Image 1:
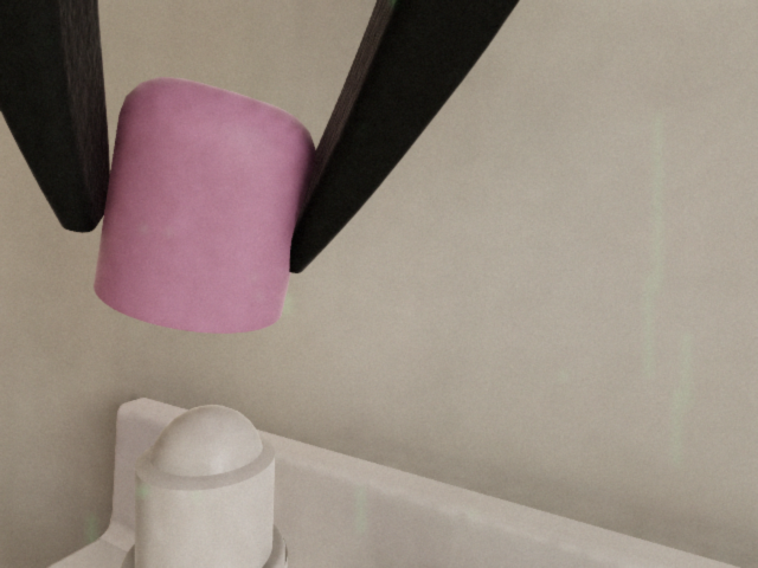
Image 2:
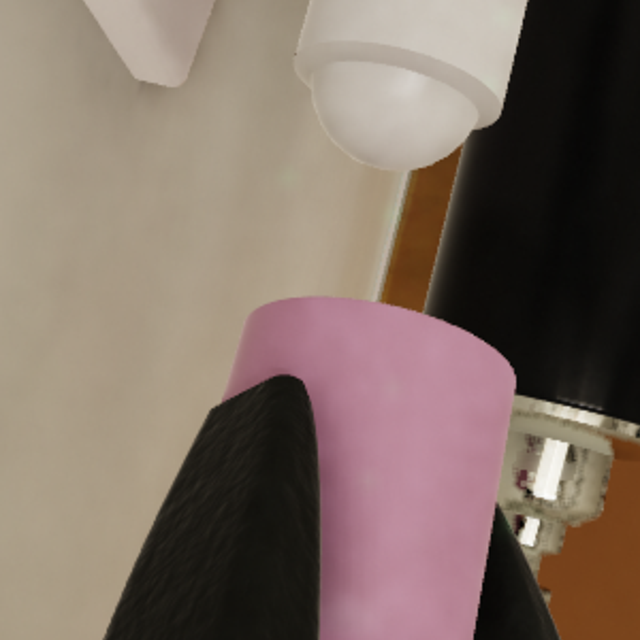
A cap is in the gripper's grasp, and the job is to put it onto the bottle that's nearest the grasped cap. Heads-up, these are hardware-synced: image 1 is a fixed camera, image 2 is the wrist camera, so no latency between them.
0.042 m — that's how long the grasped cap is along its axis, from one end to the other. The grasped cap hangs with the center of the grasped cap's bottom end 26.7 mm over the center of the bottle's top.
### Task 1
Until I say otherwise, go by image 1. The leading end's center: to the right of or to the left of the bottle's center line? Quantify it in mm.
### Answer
left, 3.2 mm

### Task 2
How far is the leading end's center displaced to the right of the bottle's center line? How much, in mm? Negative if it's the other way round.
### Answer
-3.2

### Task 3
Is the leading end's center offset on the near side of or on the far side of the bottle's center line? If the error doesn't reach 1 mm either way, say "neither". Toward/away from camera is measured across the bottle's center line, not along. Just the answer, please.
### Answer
near side

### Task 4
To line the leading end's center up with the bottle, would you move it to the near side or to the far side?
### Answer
far side

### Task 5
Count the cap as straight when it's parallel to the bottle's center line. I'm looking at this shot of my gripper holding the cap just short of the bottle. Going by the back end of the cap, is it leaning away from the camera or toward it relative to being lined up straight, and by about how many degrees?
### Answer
Toward the camera, 12°

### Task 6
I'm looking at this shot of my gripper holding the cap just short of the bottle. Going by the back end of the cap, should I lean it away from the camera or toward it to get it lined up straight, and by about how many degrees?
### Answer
Away from the camera, 12°

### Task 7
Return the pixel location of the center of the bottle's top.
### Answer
(208, 408)

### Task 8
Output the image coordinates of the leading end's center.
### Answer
(194, 297)

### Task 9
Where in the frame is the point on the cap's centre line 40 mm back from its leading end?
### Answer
(231, 102)

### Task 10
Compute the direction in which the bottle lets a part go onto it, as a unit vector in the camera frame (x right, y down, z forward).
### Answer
[-0.05, 0.99, 0.10]

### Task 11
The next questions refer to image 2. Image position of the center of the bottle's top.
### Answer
(377, 164)

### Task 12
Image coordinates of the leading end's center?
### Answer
(378, 357)

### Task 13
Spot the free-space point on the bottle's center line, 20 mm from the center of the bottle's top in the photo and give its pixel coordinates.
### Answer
(343, 300)

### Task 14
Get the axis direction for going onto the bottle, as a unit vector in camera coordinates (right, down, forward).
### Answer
[0.24, -0.95, 0.18]

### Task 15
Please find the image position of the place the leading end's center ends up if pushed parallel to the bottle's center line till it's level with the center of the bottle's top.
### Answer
(424, 170)

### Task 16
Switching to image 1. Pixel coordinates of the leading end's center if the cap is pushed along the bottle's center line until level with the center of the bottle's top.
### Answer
(193, 420)
